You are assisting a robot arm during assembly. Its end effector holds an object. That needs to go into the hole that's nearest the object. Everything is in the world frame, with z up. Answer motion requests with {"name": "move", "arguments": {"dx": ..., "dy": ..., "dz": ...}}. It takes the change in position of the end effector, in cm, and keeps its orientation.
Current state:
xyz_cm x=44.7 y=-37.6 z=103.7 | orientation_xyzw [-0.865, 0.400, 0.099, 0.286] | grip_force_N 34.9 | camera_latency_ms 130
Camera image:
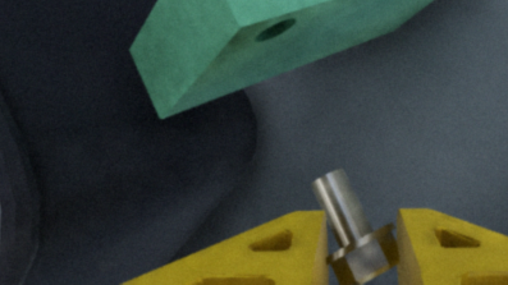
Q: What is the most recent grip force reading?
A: 34.9 N

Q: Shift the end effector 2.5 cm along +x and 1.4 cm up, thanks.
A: {"name": "move", "arguments": {"dx": 2.5, "dy": 0.0, "dz": 1.4}}
